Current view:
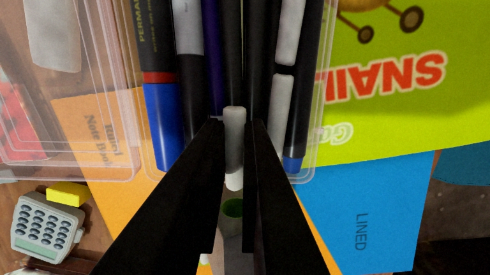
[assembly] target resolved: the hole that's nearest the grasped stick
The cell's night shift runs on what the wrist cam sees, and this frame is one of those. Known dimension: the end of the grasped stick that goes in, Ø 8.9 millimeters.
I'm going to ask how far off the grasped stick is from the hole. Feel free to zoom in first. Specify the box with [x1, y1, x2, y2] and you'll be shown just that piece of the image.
[130, 90, 290, 250]
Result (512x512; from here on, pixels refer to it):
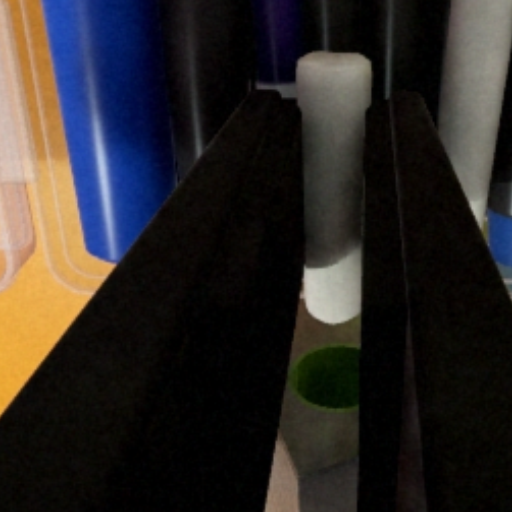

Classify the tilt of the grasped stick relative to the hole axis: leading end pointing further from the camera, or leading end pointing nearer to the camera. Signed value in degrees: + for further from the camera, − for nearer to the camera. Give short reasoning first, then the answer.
If it were straight, the grasped stick would be seen about 57° from end-on
It's seen about 53° from end-on
Its rear end leans 57 - 53 = 4° nearer to the camera, so its leading end points further from the camera
Final answer: 4

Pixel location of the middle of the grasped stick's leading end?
(335, 308)

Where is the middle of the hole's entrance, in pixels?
(339, 375)

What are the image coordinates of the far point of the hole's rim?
(339, 346)

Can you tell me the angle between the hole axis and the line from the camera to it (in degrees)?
51 degrees

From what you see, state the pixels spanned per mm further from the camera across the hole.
4.5

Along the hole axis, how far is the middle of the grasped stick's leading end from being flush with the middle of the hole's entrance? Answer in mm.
11.1 mm

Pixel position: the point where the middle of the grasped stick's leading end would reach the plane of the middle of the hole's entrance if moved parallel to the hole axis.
(335, 373)

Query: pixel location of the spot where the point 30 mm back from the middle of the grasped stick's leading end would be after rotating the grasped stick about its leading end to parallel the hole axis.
(334, 103)
